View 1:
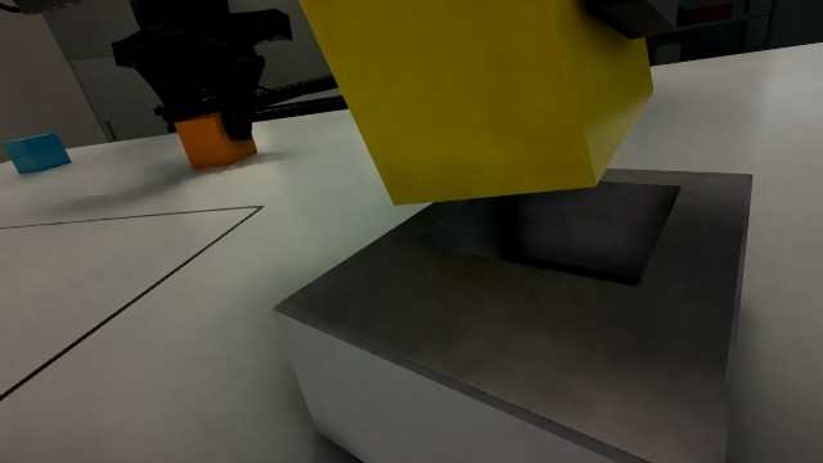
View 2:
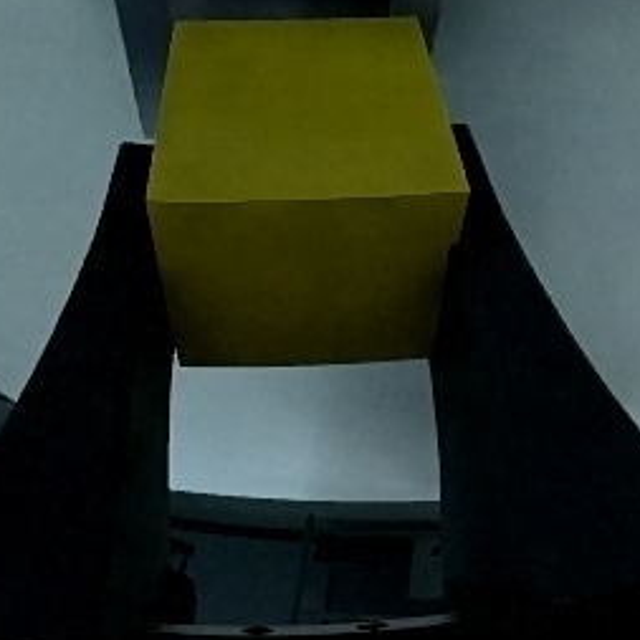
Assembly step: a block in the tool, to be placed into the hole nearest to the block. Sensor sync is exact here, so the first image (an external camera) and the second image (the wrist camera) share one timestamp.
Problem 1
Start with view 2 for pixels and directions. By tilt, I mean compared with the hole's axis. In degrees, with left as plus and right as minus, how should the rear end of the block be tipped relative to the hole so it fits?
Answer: +9°

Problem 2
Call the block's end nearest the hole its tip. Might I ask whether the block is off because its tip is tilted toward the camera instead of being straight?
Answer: No

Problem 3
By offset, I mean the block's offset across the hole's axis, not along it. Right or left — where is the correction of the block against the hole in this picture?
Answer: Left

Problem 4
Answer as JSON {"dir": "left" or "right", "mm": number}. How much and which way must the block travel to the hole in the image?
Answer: {"dir": "left", "mm": 5.3}
